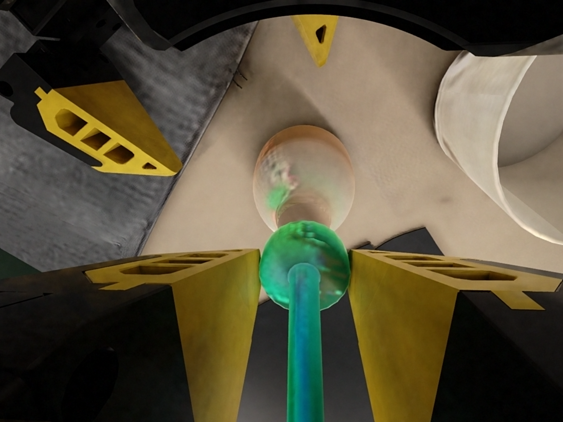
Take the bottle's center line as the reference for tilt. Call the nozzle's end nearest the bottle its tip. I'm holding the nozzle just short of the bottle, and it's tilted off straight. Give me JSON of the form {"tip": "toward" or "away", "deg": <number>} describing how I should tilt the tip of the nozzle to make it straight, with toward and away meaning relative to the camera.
{"tip": "toward", "deg": 8}

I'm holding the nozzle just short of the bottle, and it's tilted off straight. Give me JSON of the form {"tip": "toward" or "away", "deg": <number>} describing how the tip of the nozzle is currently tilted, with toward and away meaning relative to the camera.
{"tip": "away", "deg": 8}

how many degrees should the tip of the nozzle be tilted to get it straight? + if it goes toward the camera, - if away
+8°
